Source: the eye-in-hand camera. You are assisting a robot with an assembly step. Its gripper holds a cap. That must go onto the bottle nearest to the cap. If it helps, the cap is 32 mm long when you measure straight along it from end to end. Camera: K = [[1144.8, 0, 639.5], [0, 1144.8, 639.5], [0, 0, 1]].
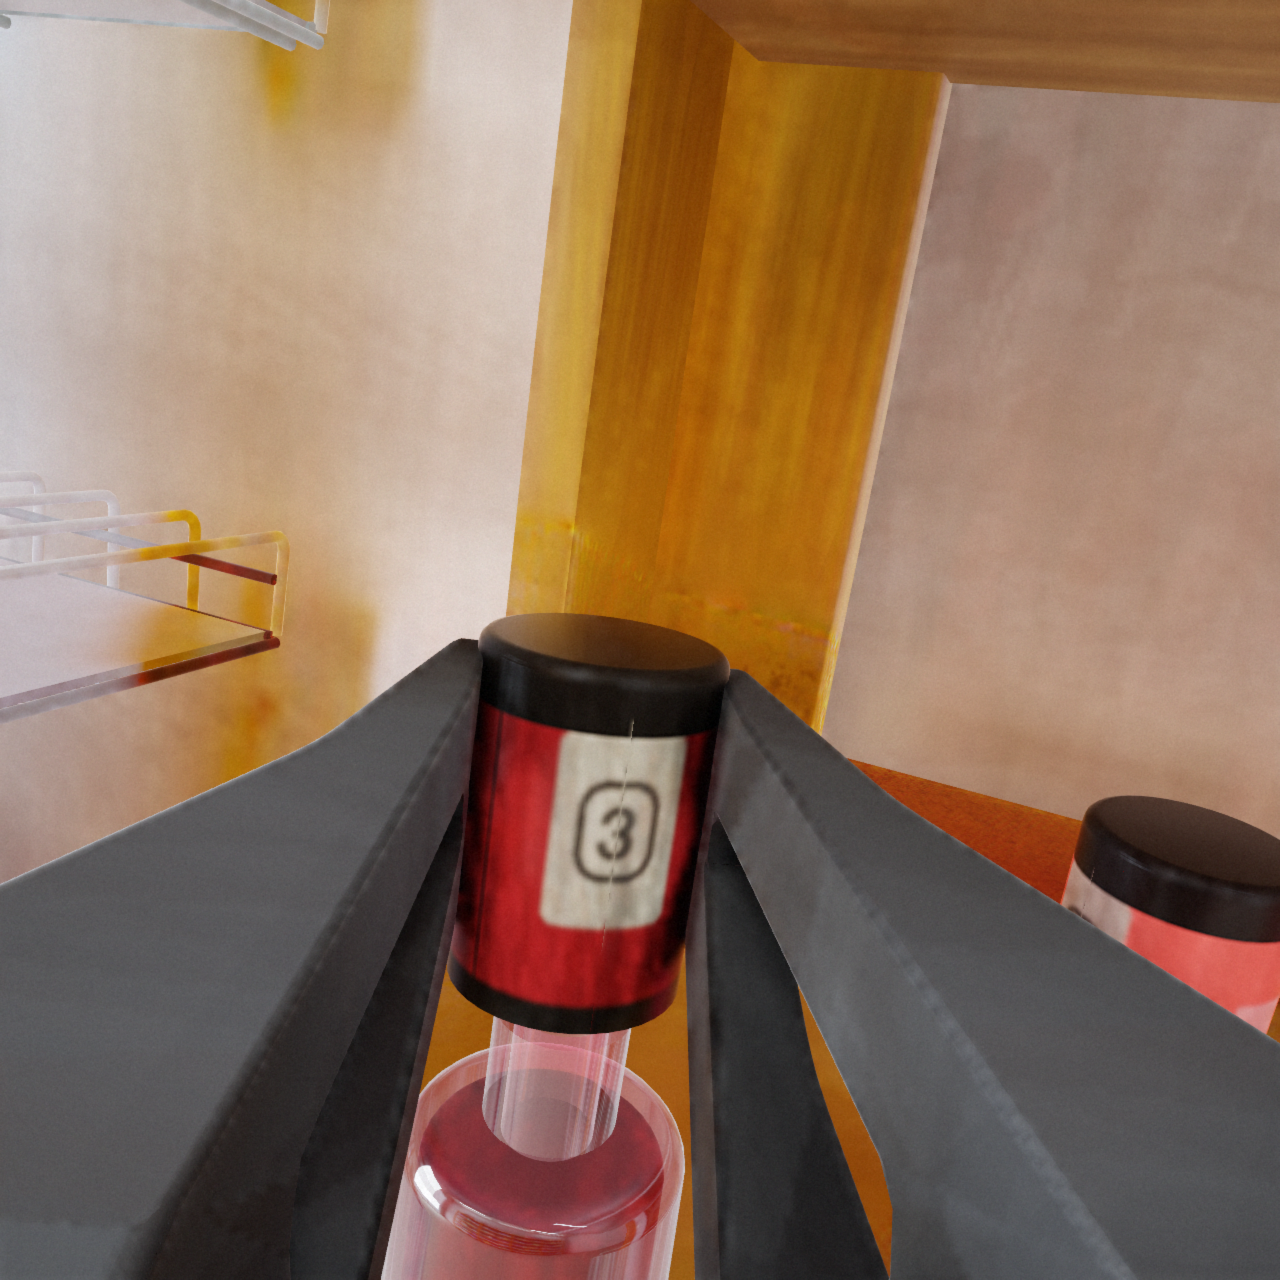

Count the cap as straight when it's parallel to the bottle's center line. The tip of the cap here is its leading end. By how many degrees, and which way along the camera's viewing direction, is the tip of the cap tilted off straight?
4° toward the camera

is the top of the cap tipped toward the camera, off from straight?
no

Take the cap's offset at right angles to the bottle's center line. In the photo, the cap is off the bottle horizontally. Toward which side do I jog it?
The right side
